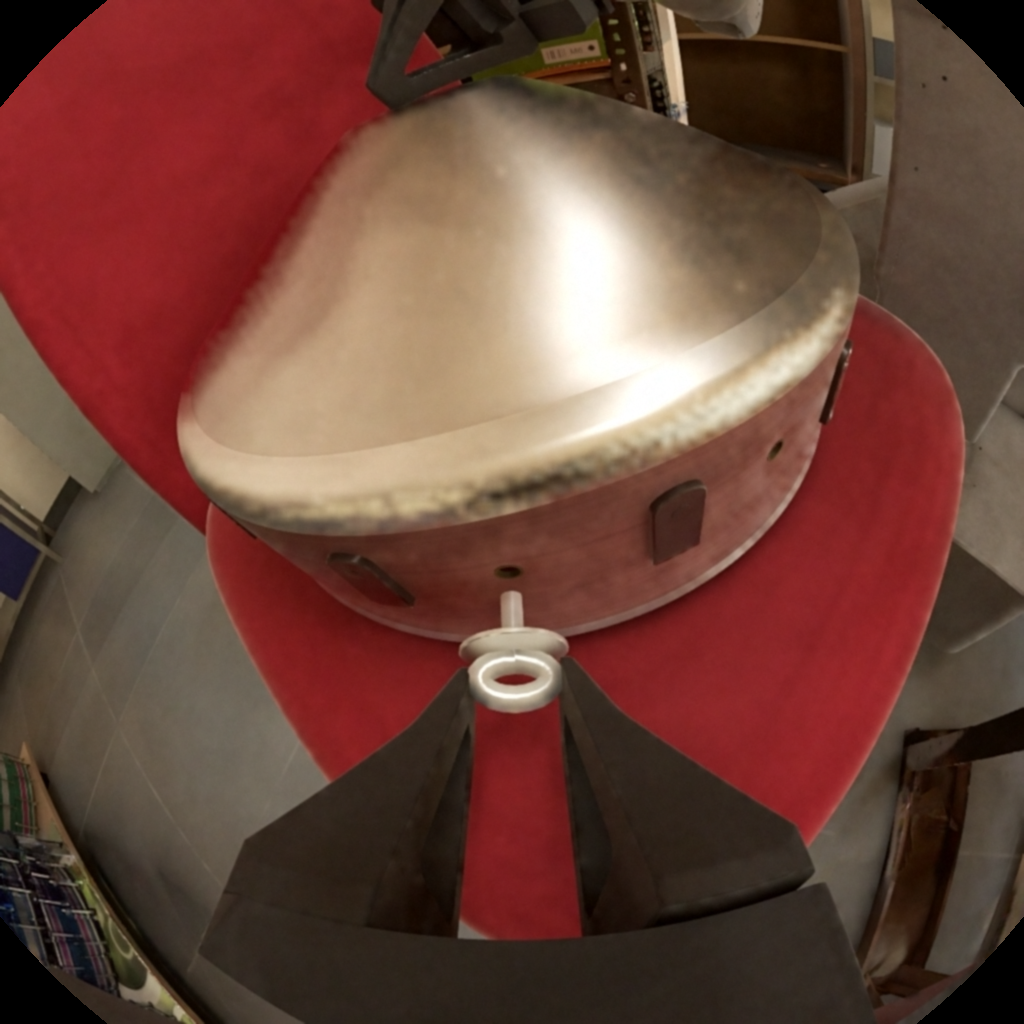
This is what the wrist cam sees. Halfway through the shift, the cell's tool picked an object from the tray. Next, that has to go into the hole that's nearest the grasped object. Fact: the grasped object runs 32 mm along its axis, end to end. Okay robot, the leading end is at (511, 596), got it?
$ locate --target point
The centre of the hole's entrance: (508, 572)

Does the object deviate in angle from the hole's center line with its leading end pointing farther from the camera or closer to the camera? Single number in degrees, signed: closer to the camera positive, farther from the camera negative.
-6

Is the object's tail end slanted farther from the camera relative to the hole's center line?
No

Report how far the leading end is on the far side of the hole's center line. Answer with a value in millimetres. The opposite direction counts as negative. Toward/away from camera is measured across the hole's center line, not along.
3

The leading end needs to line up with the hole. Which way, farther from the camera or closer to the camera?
Closer

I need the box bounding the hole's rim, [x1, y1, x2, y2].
[496, 567, 520, 577]

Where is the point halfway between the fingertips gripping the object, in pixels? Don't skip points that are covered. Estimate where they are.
(516, 680)

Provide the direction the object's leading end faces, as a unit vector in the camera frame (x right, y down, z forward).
[-0.04, -0.77, 0.63]

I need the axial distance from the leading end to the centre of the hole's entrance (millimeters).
6 mm

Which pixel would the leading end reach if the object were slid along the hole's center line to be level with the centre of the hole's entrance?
(509, 577)

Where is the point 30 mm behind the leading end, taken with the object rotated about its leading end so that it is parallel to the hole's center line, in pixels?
(518, 707)
